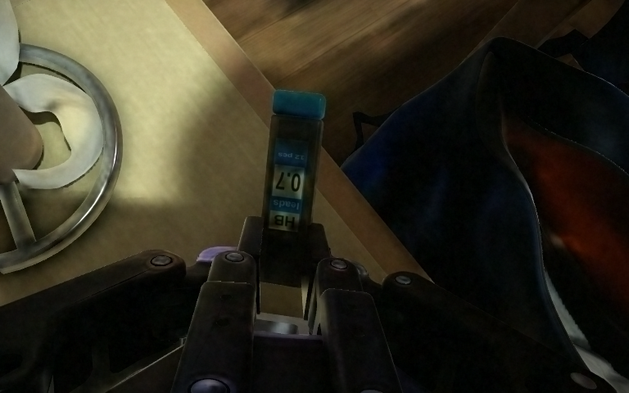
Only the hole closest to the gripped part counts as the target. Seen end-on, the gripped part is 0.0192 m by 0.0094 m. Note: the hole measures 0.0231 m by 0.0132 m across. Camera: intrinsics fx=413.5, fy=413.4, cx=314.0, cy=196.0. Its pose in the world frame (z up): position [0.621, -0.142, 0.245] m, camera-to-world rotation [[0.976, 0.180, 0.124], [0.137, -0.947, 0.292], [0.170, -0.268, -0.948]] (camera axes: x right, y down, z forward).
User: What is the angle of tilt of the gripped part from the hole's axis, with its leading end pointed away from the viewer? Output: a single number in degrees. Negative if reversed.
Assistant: 2
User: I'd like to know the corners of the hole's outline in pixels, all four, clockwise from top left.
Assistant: (243, 317), (297, 324), (299, 339), (241, 331)
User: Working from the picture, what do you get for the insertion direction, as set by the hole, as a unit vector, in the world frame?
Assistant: [0.00, -0.92, -0.40]
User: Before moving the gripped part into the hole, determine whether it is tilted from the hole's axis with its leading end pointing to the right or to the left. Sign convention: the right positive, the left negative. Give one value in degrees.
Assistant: 5
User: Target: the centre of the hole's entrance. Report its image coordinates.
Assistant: (270, 328)
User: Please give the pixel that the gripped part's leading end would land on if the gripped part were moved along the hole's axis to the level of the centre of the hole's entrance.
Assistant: (271, 328)
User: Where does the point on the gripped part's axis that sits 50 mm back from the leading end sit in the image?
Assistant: (293, 157)
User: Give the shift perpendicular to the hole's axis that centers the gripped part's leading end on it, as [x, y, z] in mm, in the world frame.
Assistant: [-0.4, 0.0, 0.0]
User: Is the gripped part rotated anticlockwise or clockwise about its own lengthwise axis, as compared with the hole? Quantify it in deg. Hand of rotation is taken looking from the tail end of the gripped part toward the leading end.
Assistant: clockwise, 13°
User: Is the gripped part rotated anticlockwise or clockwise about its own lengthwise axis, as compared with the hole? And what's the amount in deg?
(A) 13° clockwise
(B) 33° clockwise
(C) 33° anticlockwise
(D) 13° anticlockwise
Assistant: A
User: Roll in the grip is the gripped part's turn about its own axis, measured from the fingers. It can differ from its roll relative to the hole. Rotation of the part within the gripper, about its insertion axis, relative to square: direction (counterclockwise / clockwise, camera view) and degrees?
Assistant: clockwise, 12°
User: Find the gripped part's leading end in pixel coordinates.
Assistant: (280, 282)
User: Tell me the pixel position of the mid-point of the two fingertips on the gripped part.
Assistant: (282, 241)
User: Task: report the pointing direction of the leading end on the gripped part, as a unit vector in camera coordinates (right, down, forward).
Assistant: [-0.11, 0.98, 0.15]
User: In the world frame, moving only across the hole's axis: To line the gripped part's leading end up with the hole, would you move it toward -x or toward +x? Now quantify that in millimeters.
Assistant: 0 mm
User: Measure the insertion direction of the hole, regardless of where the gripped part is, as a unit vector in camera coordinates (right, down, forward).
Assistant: [-0.19, 0.97, 0.11]
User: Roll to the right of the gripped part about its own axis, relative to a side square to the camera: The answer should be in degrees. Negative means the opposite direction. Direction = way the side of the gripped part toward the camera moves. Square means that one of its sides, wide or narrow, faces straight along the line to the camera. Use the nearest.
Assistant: -10
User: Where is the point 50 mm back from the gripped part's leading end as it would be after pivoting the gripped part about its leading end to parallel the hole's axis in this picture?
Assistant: (304, 158)
